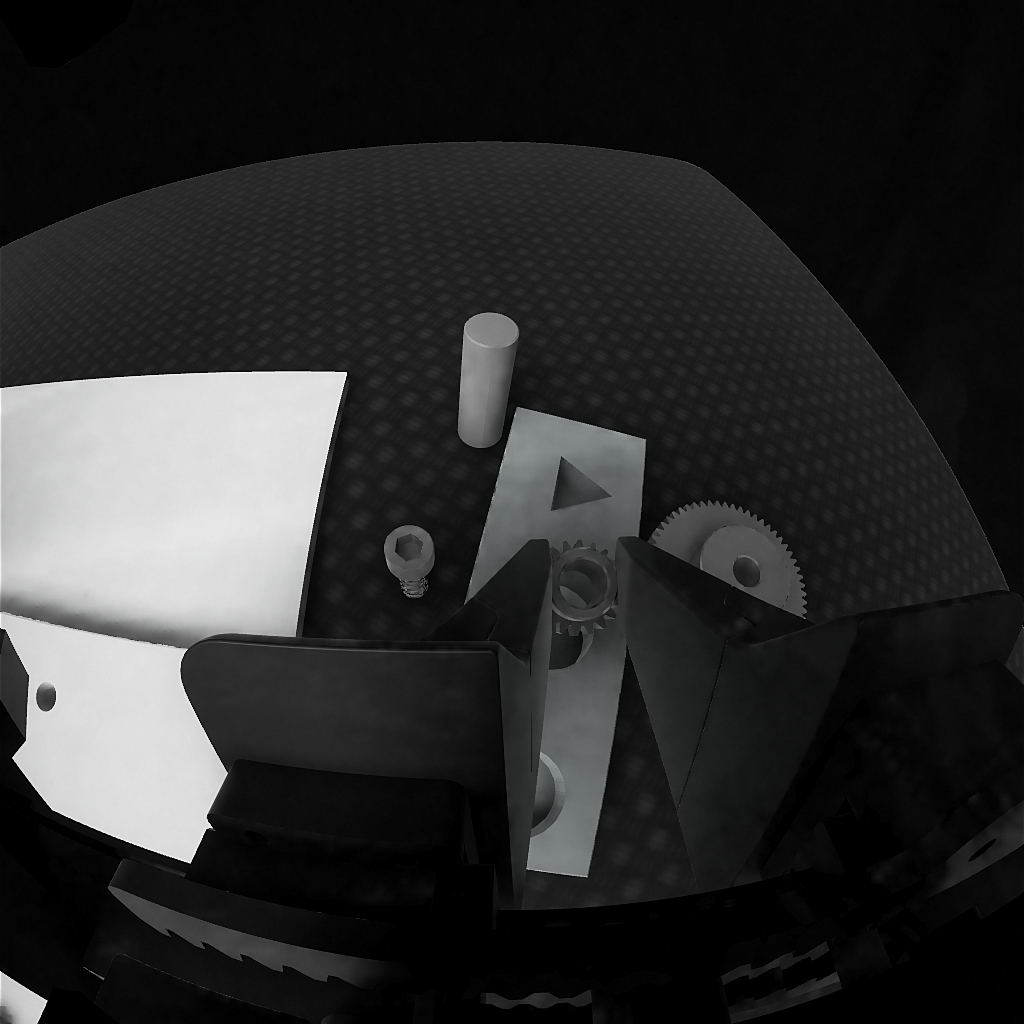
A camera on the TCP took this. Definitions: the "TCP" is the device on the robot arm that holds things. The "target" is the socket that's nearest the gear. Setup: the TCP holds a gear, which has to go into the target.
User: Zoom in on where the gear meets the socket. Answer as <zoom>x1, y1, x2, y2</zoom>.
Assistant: <zoom>470, 490, 680, 700</zoom>
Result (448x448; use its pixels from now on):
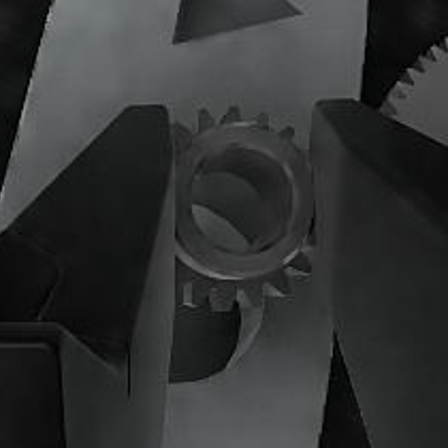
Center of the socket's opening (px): [171, 289]
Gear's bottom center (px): [220, 215]
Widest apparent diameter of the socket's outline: 192 px
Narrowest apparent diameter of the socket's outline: 179 px
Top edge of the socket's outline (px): [169, 199]
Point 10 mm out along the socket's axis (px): [188, 265]
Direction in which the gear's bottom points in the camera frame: [0.01, 0.23, 0.97]
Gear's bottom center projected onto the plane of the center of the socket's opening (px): [201, 243]
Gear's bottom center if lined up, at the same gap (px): [188, 264]

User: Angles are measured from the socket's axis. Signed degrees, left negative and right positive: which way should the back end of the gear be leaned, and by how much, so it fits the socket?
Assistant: +7°

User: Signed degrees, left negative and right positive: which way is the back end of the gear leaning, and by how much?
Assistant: -7°

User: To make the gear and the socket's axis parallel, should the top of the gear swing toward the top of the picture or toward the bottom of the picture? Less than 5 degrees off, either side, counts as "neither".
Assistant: Up

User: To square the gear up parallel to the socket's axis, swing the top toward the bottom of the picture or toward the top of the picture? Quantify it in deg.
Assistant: Up, 16 degrees

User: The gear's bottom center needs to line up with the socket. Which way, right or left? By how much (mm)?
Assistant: Left, 4 mm

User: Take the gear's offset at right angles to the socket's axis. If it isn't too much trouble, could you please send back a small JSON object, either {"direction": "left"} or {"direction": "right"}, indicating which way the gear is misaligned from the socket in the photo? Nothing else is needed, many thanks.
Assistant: {"direction": "right"}

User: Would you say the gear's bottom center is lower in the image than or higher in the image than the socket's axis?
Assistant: Higher
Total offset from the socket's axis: 7 mm
